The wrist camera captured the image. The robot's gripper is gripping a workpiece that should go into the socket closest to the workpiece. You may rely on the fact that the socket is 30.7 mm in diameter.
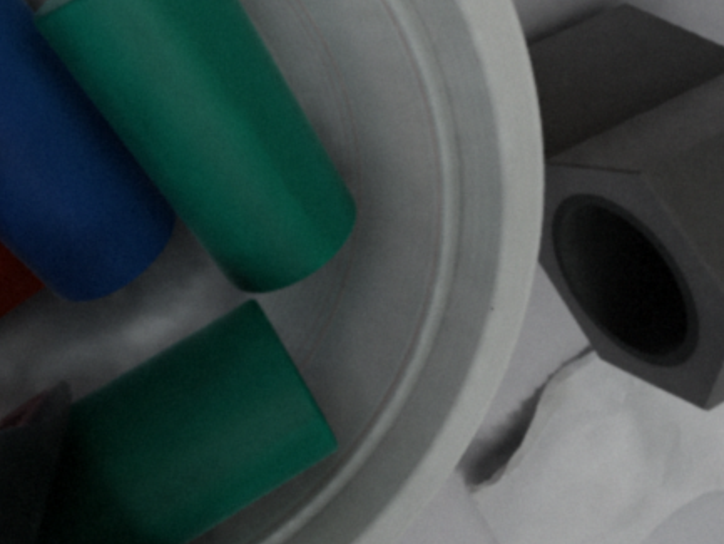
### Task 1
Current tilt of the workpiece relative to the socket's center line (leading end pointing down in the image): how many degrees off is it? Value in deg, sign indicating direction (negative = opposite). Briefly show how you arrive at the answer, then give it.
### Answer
Leading end at [296, 370]
30 mm back along its center line: [144, 461]
If it were straight, that would be at [136, 451]
The difference has a component of 11.8 px down in the image
At about 6.09 px/mm, that's 11.8 / 6.09 = 1.9 mm
Its tail end leans asin(1.9 / 30) = 4° that way, so its leading end points up in the image
Answer: -4
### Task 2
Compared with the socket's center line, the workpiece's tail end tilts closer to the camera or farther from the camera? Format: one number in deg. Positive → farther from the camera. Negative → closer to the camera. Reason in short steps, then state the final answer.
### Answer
If it were straight, the workpiece would be seen about 84° from end-on
It's seen about 89° from end-on
Its tail end leans 89 - 84 = 5° farther from the camera, so its leading end points closer to the camera
Answer: 5
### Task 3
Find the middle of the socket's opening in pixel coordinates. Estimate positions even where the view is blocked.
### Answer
[617, 279]
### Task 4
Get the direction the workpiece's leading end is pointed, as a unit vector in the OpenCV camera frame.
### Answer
[0.86, -0.49, 0.10]
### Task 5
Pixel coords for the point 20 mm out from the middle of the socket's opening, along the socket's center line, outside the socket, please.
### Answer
[526, 327]
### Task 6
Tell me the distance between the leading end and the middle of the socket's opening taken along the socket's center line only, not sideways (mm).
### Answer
60.9 mm
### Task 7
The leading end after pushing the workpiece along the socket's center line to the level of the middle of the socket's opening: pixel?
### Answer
[584, 224]
